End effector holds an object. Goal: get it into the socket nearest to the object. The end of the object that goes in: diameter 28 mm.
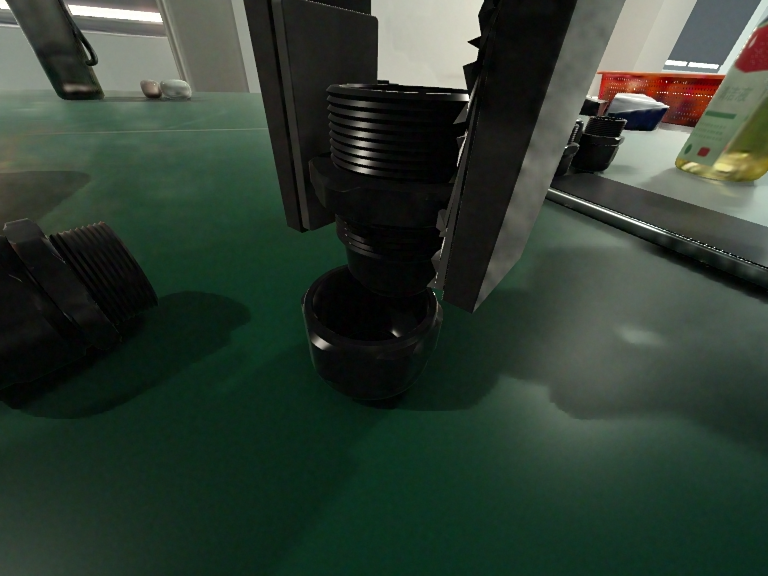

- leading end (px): (395, 276)
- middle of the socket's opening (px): (371, 296)
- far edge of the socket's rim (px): (374, 265)
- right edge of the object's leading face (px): (433, 278)
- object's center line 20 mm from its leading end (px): (399, 211)
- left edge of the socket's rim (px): (313, 293)
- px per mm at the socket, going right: 3.5
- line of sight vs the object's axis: 56°
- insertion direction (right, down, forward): [-0.04, 0.79, 0.61]
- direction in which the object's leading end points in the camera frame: [-0.04, 0.80, 0.60]
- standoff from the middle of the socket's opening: 4 mm
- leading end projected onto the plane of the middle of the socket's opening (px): (394, 286)

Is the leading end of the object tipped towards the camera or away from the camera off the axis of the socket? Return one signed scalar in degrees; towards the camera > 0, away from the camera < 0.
1

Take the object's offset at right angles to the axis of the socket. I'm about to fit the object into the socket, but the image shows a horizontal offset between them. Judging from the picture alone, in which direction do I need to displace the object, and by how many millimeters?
Left, 7 mm.

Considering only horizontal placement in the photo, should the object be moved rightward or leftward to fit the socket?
It should be moved leftward.

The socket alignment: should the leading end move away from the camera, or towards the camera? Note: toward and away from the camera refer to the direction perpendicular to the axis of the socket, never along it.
towards

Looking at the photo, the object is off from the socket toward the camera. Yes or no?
No
